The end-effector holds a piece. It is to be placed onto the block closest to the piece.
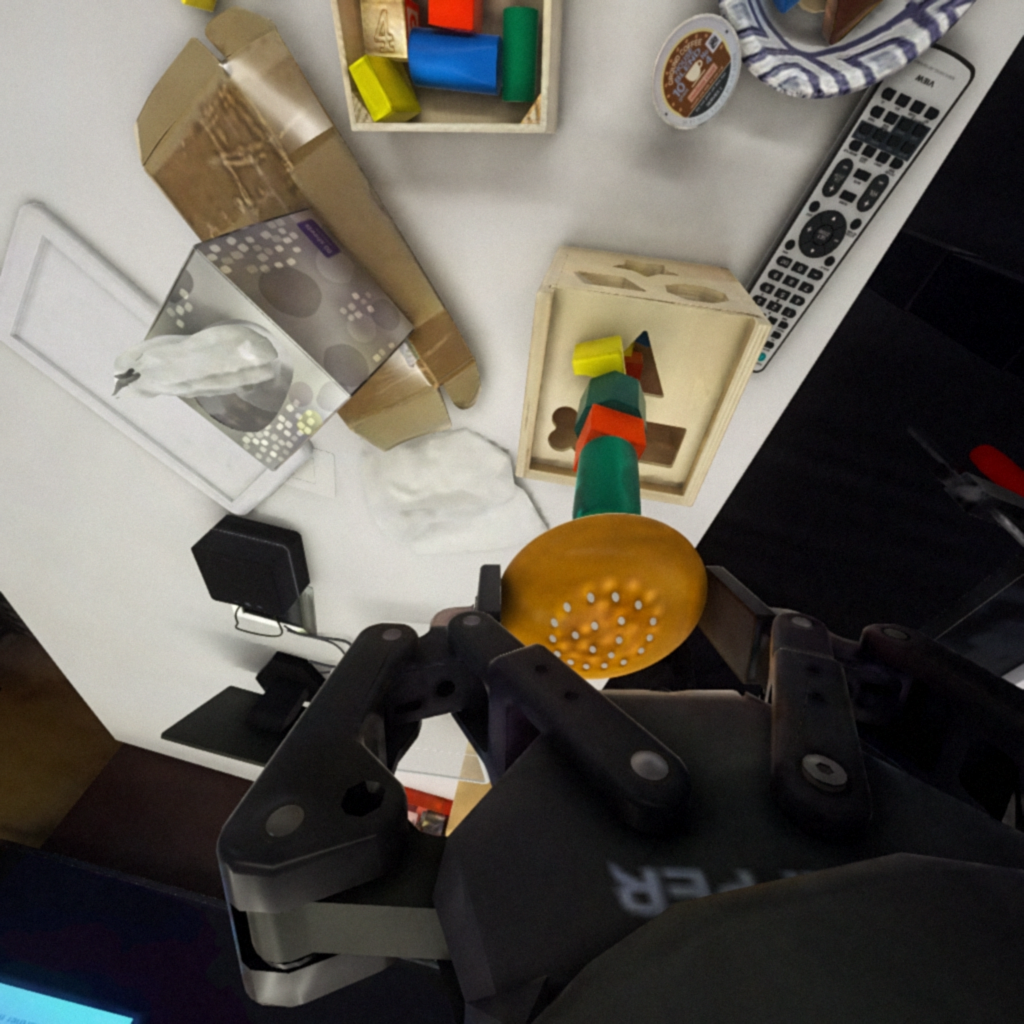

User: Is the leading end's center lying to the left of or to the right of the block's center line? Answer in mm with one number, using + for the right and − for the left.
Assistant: -2.3
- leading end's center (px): (597, 594)
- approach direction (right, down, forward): [0.17, -0.63, 0.76]
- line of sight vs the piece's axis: 47.5 degrees

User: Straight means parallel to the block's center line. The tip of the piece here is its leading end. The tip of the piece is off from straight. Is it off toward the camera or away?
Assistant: away

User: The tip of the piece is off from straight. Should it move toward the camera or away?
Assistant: toward
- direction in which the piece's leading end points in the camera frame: [-0.07, -0.58, 0.81]

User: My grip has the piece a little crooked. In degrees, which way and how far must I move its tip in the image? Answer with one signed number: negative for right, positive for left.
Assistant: -14.4°

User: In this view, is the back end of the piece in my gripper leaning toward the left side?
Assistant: No
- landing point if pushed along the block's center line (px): (601, 516)
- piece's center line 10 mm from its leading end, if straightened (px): (596, 617)

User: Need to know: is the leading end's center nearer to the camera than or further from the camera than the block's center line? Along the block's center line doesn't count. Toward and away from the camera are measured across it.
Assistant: nearer
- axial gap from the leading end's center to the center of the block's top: 42.4 mm
